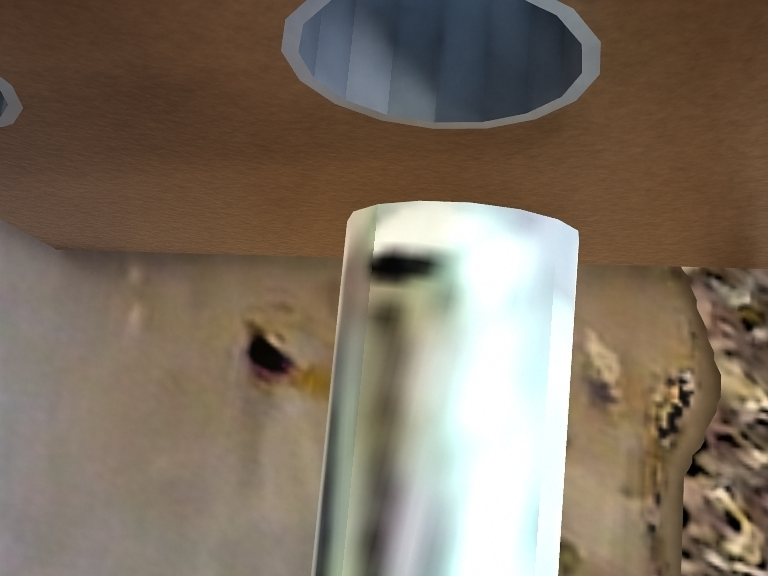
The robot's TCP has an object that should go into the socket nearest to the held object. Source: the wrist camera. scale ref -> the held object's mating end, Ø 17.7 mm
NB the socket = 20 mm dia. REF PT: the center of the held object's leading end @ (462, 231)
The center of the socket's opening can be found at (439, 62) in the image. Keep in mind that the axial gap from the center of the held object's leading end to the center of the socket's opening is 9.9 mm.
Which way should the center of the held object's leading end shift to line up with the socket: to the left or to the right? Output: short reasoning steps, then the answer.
Leading end at (462, 231), socket at (439, 62)
Gap along the axis ≈ 9.9 mm
Pushed straight in, it lands at (470, 114)
Its miss has a component of 35.4 px to the right
Scale that way ≈ 13.19 px/mm
Offset = 35.4 / 13.19 = 2.7 mm
Answer: left

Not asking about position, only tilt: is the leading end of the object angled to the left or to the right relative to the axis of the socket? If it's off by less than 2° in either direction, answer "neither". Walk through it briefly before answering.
Leading end at (462, 231)
20 mm back along its center line: (440, 493)
If it were straight, that would be at (443, 494)
The difference has a component of 2.1 px to the left
At about 13.7 px/mm, that's 2.1 / 13.7 = 0.2 mm
Its tail end leans asin(0.2 / 20) = 1° that way, so its leading end points to the right
Answer: neither

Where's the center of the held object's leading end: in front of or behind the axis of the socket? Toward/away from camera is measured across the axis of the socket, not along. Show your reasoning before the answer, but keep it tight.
Leading end at (462, 231), socket at (439, 62)
Gap along the axis ≈ 9.9 mm
Pushed straight in, it lands at (470, 114)
Its miss has a component of 49.4 px away from the viewer
Scale that way ≈ 6.06 px/mm
Offset = 49.4 / 6.06 = 8.2 mm
Answer: behind

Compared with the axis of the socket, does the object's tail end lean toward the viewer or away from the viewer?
away

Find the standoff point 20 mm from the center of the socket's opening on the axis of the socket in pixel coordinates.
(416, 335)

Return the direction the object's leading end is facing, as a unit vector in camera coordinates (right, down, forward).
[0.09, -0.98, 0.15]

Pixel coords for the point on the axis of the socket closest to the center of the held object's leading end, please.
(428, 191)
